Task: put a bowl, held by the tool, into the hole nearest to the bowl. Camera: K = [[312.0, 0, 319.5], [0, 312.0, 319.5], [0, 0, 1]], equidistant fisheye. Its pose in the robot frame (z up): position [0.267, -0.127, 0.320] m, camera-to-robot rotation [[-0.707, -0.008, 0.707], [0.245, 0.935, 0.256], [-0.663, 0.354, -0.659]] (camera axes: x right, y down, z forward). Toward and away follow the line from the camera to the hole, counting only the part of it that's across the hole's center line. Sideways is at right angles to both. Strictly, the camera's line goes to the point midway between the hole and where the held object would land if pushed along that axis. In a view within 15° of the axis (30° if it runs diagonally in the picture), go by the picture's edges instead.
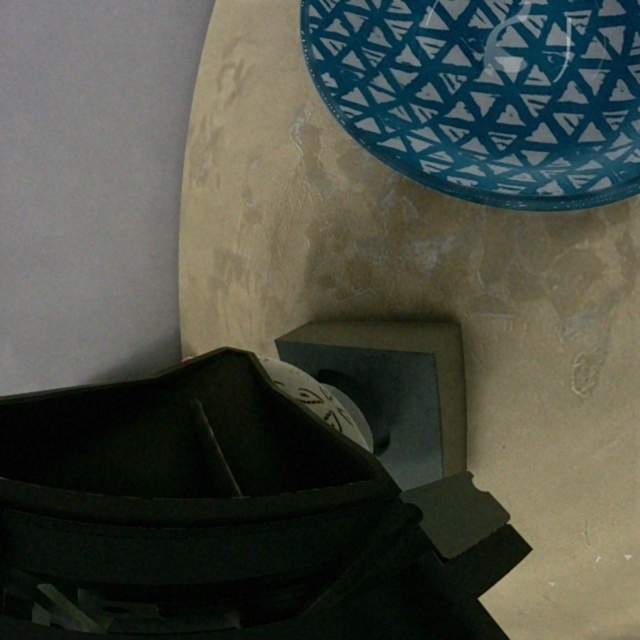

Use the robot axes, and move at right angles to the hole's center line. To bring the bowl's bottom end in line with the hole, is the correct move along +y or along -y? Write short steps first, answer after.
Move down in the image ≈ -1.1 mm, along [-0.67, 0.74, 0.00]
Move farther from the camera ≈ 6.8 mm, along [0.74, 0.67, 0.00]
y: -1.1 × 0.74 + 6.8 × 0.67 = 3.7 mm
Final answer: +y
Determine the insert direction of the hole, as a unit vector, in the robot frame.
[0.00, 0.00, -1.00]
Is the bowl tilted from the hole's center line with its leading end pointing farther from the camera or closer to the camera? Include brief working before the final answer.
Leading end at (338, 424)
10 mm back along its center line: (323, 434)
If it were straight, that would be at (325, 435)
The difference has a component of 0.3 px farther from the camera
At about 0.99 px/mm, that's 0.3 / 0.99 = 0.3 mm
Its back end leans asin(0.3 / 10) = 2° that way, so its leading end points closer to the camera
Final answer: Closer
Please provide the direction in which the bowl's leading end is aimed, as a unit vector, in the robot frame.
[-0.09, 0.05, -0.99]
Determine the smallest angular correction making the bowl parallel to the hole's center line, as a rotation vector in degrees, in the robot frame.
[-3, -5, 0]
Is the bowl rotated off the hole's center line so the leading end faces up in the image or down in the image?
Down
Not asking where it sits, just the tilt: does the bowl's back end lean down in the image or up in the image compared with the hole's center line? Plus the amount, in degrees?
Up, 6 degrees
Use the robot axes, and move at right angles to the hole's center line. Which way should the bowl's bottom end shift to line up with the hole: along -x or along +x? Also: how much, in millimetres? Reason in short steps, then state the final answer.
Move down in the image ≈ -1.1 mm, along [-0.67, 0.74, 0.00]
Move farther from the camera ≈ 6.8 mm, along [0.74, 0.67, 0.00]
x: -1.1 × -0.67 + 6.8 × 0.74 = 5.8 mm
Final answer: +x, 5.8 mm
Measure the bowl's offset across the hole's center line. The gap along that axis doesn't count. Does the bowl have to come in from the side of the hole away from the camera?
No
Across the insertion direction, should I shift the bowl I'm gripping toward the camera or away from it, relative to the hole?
I should shift it away from the camera.
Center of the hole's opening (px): (343, 417)
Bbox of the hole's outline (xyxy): [304, 369, 389, 459]
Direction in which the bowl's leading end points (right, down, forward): [0.73, -0.30, 0.61]
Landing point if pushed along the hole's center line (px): (350, 414)
